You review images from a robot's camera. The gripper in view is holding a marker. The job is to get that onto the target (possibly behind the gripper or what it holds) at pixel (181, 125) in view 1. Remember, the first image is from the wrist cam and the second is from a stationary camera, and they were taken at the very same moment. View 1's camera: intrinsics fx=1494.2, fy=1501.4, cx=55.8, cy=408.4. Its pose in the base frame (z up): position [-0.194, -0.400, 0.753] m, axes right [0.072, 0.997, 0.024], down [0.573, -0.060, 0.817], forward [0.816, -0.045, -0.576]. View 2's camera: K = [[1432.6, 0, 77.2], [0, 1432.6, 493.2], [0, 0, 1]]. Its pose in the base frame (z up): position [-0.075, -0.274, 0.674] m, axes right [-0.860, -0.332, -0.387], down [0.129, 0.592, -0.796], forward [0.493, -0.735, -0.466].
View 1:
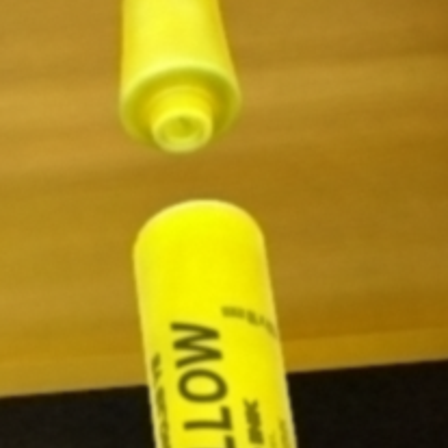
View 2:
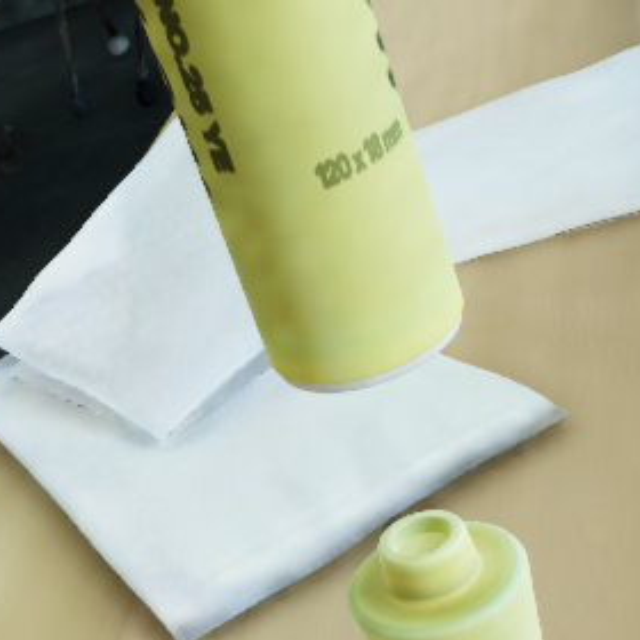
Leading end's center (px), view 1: (196, 241)
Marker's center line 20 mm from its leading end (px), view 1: (213, 354)
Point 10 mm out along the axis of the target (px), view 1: (186, 173)
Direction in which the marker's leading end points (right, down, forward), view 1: [-0.05, -0.81, 0.58]
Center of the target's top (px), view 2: (424, 549)
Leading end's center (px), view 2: (368, 341)
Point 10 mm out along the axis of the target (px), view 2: (396, 470)
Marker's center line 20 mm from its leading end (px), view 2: (301, 147)
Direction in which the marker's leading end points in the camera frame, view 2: [0.39, 0.78, 0.49]
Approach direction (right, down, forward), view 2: [0.39, 0.80, 0.47]
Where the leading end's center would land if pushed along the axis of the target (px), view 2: (440, 549)
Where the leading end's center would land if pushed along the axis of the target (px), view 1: (184, 116)
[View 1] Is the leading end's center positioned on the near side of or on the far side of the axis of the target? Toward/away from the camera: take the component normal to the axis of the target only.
Near side
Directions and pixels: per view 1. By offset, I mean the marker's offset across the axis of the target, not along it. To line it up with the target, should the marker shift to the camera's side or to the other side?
the other side
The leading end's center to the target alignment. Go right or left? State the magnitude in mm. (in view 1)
0 mm
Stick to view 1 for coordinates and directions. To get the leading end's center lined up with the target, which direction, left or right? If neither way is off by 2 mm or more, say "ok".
ok
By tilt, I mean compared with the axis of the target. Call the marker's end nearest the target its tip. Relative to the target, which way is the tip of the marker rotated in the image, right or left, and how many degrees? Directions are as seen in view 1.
Left, 2 degrees
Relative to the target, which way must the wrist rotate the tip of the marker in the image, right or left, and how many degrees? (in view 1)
Right, 2 degrees
